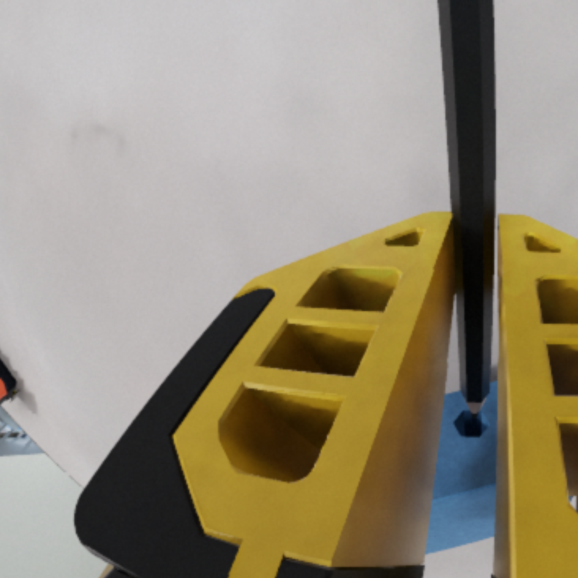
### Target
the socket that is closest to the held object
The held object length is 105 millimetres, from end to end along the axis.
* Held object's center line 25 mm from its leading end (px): (474, 363)
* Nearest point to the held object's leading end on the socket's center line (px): (471, 418)
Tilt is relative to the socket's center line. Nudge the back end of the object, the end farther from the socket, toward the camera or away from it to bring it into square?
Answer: Away from it
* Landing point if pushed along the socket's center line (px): (474, 421)
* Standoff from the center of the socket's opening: 2 mm
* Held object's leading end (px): (474, 417)
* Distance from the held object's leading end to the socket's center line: 1 mm
